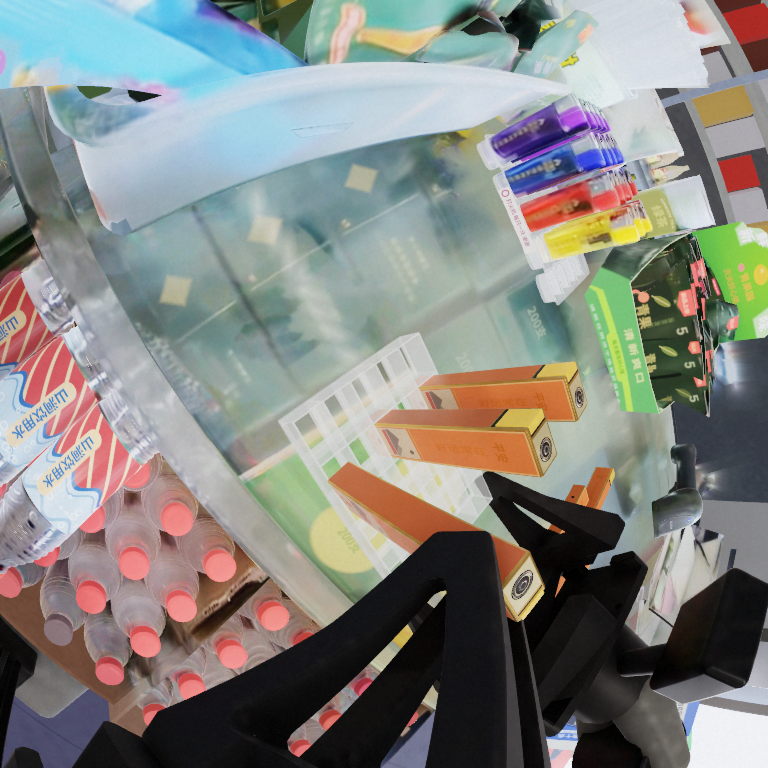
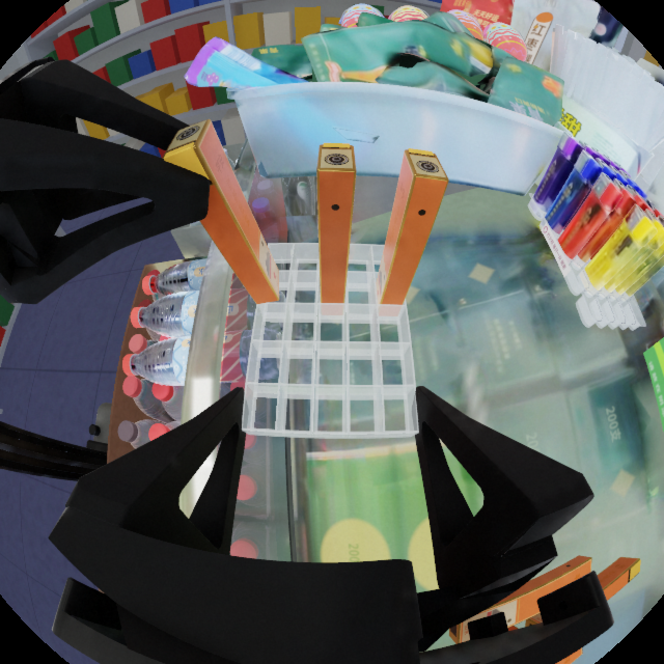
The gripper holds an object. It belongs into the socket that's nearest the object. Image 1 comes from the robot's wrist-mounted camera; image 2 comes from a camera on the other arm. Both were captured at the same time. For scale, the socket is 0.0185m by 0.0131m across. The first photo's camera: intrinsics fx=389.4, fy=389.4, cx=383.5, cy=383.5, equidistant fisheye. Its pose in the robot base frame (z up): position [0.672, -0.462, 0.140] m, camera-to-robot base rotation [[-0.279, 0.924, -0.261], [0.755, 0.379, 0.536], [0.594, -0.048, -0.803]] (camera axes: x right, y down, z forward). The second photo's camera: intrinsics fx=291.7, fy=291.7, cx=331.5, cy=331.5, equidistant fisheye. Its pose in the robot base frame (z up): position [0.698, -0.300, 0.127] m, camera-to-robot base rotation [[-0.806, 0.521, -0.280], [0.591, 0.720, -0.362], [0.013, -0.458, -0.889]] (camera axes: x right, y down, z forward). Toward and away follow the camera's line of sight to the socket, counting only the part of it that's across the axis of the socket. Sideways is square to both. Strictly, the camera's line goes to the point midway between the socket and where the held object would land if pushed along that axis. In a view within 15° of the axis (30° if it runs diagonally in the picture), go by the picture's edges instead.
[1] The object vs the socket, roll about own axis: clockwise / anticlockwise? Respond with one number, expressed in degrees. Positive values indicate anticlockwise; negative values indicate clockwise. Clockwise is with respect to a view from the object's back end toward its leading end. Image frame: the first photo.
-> 6.6
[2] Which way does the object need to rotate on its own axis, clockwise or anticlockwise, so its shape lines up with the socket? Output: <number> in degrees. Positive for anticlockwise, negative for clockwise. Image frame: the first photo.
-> -6.6
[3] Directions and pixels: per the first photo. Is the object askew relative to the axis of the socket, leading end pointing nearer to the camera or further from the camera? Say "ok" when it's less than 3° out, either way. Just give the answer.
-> ok
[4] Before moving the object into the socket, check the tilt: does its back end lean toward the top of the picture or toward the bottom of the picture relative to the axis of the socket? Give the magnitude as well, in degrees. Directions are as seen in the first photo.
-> 8.4° down
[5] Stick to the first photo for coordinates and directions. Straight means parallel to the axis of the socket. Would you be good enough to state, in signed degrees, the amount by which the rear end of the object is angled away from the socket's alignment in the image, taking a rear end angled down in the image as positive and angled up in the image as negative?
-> +8.4°
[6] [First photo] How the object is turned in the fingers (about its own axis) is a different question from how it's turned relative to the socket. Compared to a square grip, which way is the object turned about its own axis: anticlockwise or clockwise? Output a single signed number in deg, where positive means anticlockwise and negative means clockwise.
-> 1.3
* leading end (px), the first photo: [349, 486]
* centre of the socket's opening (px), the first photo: [346, 475]
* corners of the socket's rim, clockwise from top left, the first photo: [321, 467], [347, 446], [369, 483], [345, 504]
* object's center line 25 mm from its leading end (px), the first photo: [386, 509]
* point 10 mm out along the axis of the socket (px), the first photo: [360, 480]
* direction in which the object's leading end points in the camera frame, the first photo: [-0.53, -0.08, 0.84]
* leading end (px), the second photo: [267, 287]
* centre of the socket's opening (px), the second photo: [274, 286]
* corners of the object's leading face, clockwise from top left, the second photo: [257, 274], [279, 270], [279, 301], [256, 305]
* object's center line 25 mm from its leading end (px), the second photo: [249, 255]
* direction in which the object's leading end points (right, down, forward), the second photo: [0.11, 0.39, 0.91]
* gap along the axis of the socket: 3.0 mm
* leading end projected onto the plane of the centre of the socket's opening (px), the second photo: [269, 290]
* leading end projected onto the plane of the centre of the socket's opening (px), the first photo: [345, 485]
